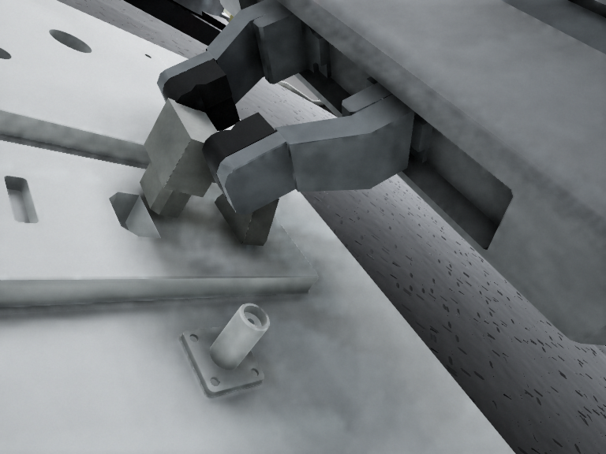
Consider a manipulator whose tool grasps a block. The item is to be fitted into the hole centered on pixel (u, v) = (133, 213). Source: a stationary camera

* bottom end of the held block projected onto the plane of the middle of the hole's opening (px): [153, 204]
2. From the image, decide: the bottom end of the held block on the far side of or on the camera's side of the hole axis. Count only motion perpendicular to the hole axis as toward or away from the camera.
far side
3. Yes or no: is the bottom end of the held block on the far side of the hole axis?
yes
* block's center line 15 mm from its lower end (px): [180, 157]
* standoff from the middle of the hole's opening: 2.8 mm
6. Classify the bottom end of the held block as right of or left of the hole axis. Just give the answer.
right
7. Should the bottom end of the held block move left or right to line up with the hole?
left
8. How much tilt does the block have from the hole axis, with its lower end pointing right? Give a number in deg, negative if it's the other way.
-1
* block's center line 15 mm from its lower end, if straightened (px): [179, 157]
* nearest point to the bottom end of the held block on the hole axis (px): [137, 205]
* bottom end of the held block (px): [157, 197]
